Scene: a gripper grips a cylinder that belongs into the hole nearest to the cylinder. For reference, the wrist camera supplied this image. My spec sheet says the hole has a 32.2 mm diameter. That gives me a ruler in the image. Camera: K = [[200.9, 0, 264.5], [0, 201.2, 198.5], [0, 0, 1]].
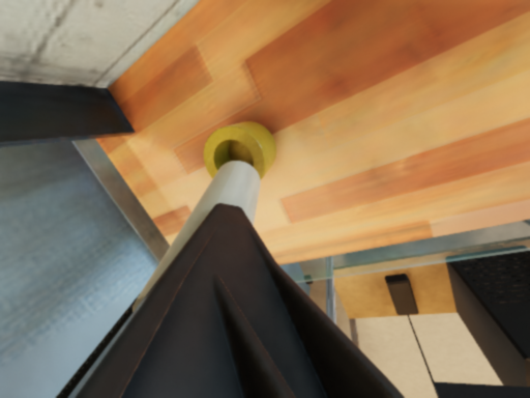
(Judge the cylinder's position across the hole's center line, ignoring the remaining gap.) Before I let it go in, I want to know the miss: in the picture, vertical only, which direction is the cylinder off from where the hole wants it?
Down
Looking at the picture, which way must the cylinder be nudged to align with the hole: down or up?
Up
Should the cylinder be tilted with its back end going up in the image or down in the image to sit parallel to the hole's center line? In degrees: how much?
Up, 6°
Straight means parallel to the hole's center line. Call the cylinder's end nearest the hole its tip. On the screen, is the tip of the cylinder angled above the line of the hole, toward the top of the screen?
Yes
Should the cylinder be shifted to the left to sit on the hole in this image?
Yes
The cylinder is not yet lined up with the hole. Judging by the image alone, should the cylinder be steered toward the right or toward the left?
Toward the left
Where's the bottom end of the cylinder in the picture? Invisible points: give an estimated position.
(238,181)
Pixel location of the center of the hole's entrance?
(233,161)
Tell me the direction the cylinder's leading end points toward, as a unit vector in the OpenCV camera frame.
[0.06, -0.53, 0.85]
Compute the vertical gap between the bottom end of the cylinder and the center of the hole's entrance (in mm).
23 mm
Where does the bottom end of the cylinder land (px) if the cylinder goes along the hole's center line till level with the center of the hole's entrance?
(249,170)
